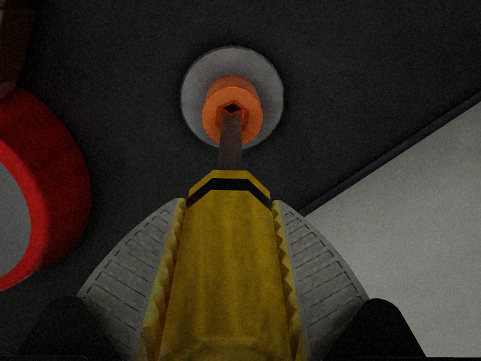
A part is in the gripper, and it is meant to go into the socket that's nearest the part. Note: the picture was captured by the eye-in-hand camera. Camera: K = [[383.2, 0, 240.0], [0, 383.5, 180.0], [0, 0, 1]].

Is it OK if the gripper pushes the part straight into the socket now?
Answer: Not yet. Swing the part's tail end 7° closer to the camera, pivoting on its leading end. Then push it straight in.
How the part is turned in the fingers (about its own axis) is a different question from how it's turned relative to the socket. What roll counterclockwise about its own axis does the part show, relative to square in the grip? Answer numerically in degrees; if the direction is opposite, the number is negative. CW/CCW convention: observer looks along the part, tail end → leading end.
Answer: -1
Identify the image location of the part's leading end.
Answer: [231, 119]
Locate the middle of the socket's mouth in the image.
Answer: [232, 117]
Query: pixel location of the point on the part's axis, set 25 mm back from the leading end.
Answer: [230, 144]
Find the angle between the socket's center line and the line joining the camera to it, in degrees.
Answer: 15
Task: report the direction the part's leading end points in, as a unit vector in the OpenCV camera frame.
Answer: [-0.01, -0.53, 0.85]
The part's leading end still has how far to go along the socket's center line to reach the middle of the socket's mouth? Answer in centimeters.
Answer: 0.19 cm
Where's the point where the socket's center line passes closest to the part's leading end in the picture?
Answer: [232, 119]
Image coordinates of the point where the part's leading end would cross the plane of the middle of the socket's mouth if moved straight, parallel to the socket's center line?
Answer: [231, 118]
